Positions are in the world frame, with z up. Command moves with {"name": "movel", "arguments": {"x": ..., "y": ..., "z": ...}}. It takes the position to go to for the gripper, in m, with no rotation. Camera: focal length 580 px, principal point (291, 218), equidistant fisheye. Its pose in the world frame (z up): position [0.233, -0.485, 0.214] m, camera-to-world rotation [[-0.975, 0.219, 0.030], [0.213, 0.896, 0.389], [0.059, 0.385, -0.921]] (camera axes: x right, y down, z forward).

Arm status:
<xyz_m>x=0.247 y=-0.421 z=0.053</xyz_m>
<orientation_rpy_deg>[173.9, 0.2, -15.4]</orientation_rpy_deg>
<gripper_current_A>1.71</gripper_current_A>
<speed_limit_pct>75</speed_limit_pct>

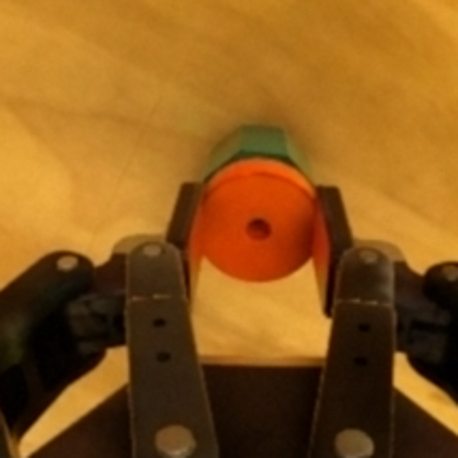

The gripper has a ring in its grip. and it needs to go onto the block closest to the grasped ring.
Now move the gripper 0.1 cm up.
{"name": "movel", "arguments": {"x": 0.247, "y": -0.421, "z": 0.054}}
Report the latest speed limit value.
75%
